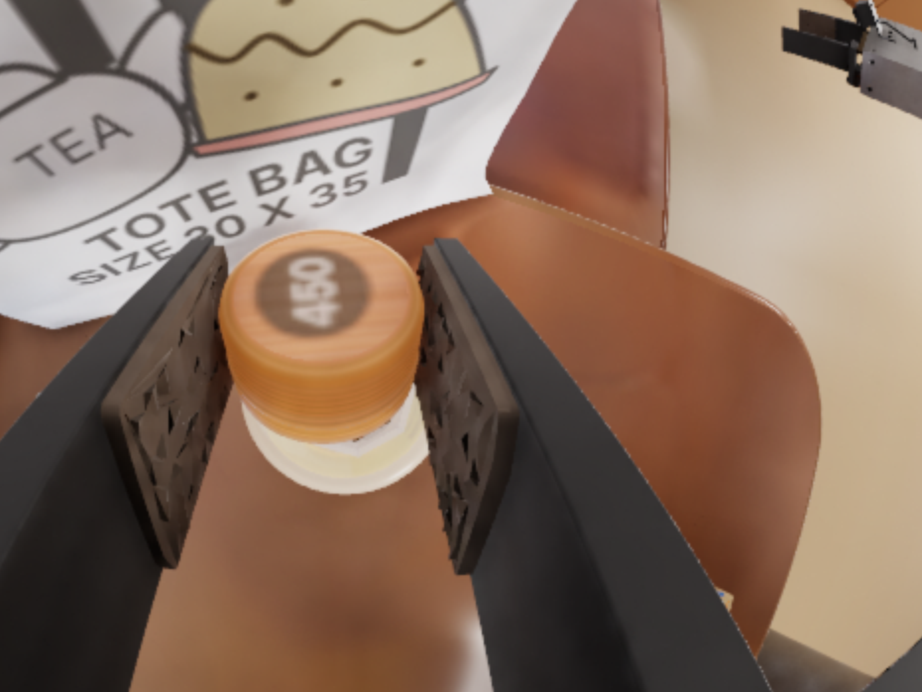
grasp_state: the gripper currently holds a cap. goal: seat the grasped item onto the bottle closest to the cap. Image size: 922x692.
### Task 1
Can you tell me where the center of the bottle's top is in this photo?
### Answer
(350, 390)
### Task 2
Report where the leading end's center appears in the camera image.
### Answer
(324, 363)
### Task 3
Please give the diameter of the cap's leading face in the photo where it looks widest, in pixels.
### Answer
179 px
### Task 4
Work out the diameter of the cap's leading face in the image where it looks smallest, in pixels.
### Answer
148 px
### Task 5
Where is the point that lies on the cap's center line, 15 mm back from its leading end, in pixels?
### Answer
(321, 306)
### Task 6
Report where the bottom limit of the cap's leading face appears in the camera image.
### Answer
(322, 445)
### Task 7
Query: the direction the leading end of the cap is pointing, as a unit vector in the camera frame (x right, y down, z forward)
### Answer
[0.00, 0.63, 0.78]
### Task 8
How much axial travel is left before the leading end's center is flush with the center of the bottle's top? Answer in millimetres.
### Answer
Unclear when looking along the axis: probably 1 to 12 mm. A look from the side would help.
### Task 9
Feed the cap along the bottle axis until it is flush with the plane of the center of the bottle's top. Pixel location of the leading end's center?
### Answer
(325, 366)
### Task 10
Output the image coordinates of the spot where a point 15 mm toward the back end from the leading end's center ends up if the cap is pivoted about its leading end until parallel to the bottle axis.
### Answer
(321, 358)
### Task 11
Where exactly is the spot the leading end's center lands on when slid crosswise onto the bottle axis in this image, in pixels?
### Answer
(352, 390)
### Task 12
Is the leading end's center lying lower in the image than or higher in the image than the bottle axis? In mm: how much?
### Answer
higher, 5 mm
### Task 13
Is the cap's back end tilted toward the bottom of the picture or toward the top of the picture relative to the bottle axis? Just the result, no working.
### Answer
up
